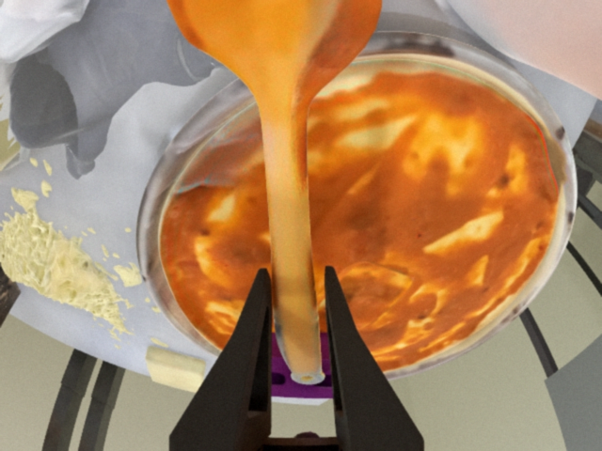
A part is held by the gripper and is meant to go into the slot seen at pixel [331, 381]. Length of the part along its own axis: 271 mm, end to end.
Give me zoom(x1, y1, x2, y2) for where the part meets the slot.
zoom(230, 311, 370, 451)
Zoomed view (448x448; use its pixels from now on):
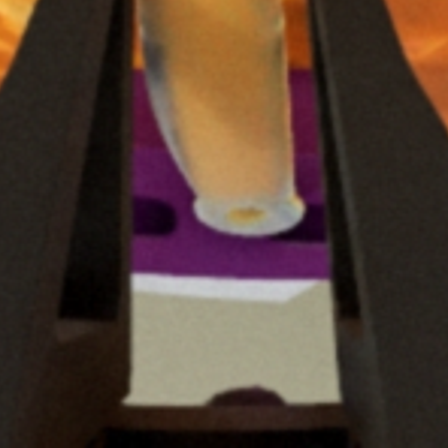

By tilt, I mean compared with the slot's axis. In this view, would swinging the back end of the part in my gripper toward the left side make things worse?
Yes

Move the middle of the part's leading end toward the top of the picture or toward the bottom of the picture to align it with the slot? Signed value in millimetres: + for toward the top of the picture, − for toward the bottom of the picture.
+0.4

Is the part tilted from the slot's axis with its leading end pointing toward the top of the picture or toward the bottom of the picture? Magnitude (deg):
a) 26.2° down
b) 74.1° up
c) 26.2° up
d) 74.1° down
a

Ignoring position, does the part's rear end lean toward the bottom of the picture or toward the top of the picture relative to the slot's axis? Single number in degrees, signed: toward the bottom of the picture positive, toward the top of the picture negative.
-26.2
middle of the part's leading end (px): [252, 229]
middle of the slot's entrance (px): [326, 225]
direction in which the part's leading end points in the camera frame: [0.09, 0.84, 0.54]
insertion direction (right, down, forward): [-0.02, 0.51, 0.86]
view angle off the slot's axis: 7.6°

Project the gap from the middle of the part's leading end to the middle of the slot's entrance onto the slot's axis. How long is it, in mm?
Hard to tell when looking along the axis: probably 0 to 8 mm. A look from the side would settle it.
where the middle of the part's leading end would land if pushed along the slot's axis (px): [251, 229]
